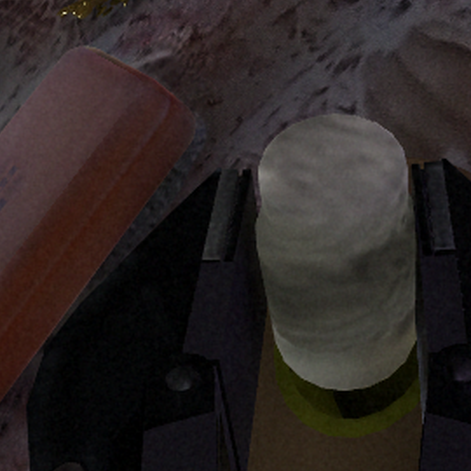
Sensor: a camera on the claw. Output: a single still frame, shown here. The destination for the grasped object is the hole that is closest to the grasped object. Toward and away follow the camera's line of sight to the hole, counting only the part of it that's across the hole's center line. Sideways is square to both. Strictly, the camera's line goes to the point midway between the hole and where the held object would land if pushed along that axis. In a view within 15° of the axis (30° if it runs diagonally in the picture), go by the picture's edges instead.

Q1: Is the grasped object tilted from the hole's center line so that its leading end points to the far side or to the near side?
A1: Far side
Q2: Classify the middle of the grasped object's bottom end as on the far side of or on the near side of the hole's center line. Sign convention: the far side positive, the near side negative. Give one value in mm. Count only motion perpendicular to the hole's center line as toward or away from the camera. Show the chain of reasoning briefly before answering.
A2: Leading end at (346, 327), hole at (357, 335)
Gap along the axis ≈ 5.2 mm
Pushed straight in, it lands at (359, 336)
Its miss has a component of 2.0 px to the near side
Scale that way ≈ 4.61 px/mm
Offset = 2.0 / 4.61 = 0.4 mm
=> -0.4
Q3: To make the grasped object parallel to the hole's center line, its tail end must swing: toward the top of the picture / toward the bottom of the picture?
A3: Down
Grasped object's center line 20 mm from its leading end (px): (340, 260)
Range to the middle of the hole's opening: 15.9 cm
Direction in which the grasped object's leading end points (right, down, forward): [0.03, 0.74, 0.67]
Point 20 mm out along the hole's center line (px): (305, 297)
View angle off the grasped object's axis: 32°
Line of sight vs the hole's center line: 32°
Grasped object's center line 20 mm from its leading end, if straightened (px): (292, 286)
